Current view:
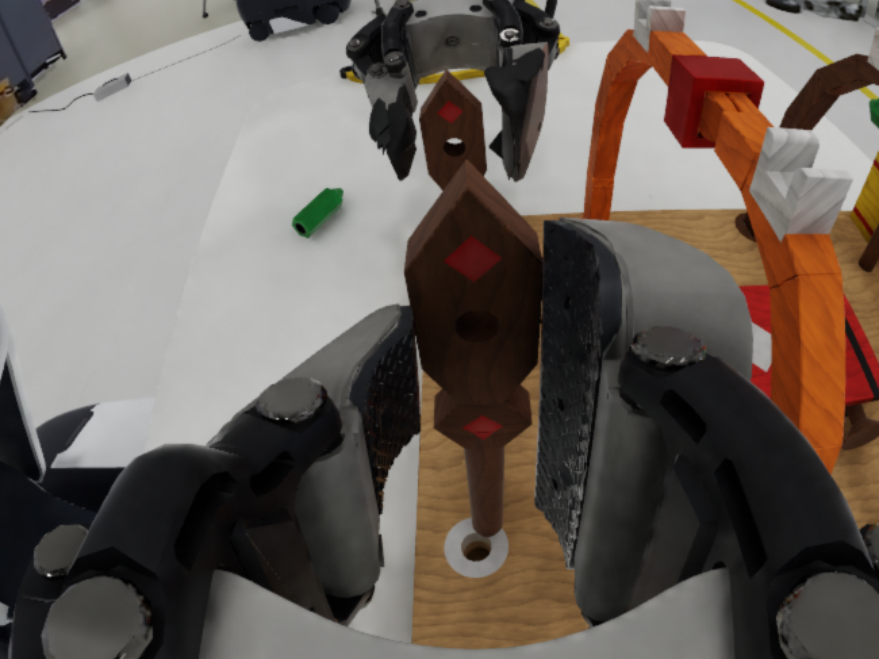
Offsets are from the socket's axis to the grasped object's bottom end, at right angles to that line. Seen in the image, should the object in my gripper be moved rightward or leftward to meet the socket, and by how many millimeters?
Leftward, 4.7 mm
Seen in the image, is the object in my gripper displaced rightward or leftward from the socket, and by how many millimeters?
Rightward, 4.7 mm
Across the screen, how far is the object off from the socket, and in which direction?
4.7 mm to the right
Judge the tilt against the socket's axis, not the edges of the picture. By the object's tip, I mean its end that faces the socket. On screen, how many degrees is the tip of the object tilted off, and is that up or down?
6°, down
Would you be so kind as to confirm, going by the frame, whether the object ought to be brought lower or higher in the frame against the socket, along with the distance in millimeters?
Lower, 5.8 mm
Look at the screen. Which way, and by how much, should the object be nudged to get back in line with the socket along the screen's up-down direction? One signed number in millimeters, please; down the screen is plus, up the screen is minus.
+5.8 mm
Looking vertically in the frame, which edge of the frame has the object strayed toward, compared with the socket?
The top edge
